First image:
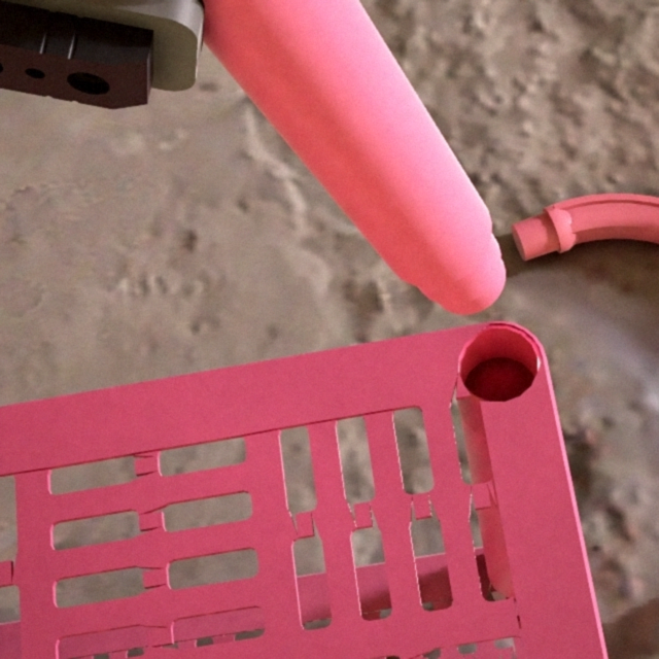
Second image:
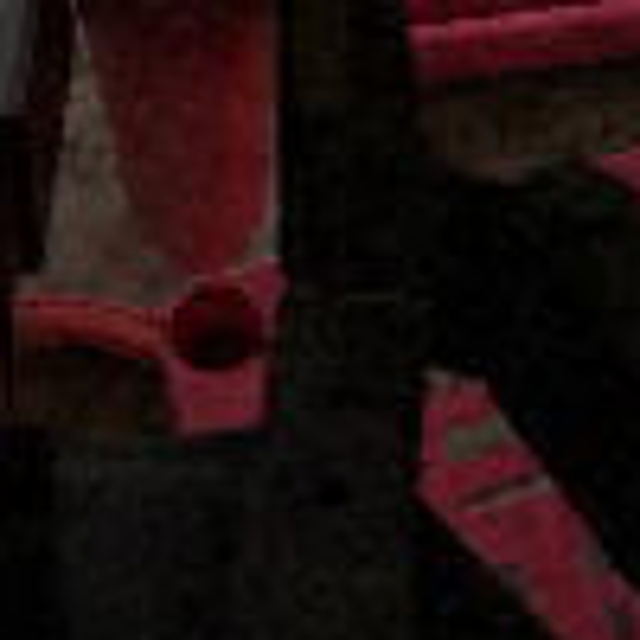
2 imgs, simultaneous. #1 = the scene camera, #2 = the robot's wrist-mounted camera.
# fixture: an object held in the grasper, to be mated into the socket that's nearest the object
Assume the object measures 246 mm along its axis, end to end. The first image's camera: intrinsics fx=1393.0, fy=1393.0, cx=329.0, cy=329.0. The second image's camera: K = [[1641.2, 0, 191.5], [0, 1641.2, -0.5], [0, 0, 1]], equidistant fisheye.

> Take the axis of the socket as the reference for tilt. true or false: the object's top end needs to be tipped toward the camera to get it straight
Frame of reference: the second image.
false
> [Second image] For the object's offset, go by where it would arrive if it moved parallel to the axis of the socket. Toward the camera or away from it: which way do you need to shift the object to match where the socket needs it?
Away
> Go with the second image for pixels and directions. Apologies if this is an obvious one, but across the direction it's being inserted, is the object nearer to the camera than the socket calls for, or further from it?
nearer
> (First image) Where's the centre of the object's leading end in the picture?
(468, 279)
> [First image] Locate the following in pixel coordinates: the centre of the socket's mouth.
(497, 364)
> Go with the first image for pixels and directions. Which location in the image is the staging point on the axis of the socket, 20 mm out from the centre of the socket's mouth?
(495, 337)
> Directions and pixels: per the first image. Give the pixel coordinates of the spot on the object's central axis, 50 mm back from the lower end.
(399, 183)
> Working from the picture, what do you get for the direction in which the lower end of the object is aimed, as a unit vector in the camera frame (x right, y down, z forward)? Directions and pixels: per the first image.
[0.36, 0.36, 0.86]
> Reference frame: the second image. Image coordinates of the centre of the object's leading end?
(201, 230)
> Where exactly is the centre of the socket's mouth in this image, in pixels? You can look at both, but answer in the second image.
(216, 329)
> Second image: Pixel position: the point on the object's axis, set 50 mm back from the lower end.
(193, 149)
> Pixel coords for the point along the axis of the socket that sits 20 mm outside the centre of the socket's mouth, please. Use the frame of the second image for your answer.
(210, 289)
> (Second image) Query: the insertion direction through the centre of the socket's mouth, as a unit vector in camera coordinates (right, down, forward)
[0.07, 0.59, 0.81]
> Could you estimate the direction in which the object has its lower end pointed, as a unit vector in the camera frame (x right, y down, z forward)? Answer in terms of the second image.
[0.03, 0.39, 0.92]
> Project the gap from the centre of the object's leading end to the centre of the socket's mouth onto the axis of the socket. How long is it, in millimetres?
56.2 mm
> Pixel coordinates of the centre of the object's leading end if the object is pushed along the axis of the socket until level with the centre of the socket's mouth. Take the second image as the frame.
(218, 350)
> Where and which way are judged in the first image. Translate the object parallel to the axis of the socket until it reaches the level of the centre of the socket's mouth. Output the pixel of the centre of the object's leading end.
(479, 365)
